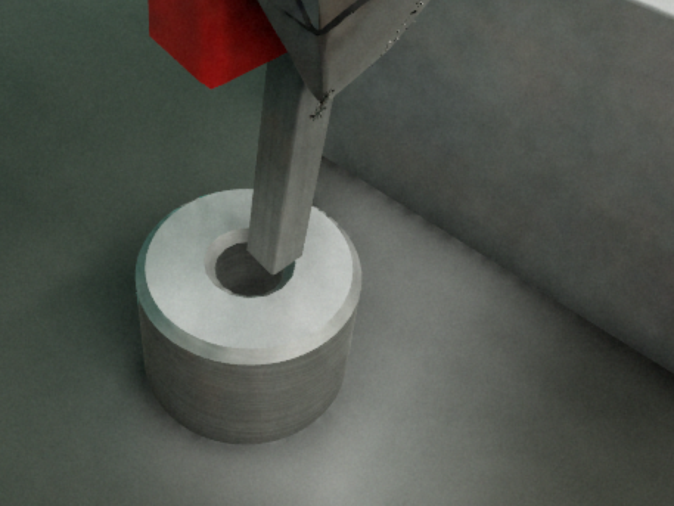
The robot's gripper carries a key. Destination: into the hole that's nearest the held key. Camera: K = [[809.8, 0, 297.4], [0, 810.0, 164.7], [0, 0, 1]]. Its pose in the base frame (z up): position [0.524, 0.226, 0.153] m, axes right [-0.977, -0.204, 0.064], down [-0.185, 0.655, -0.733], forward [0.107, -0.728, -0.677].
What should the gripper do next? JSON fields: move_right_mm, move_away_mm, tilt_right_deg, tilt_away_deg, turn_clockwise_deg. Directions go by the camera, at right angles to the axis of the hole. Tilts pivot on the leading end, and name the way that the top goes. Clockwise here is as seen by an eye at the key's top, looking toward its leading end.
{"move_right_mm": -4.6, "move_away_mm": 1.3, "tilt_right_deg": -3, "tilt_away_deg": 6, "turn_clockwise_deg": 0}

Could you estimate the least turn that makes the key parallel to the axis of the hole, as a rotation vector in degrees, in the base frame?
[5, 4, 0]

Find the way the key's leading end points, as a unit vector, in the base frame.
[0.07, -0.09, -0.99]
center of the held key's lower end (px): (274, 252)
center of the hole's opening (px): (249, 261)
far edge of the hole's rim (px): (252, 229)
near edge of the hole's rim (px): (247, 295)
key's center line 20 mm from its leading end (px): (284, 184)
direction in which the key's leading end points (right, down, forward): [-0.11, 0.66, 0.74]
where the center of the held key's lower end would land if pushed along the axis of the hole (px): (273, 268)
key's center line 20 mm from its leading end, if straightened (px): (279, 176)
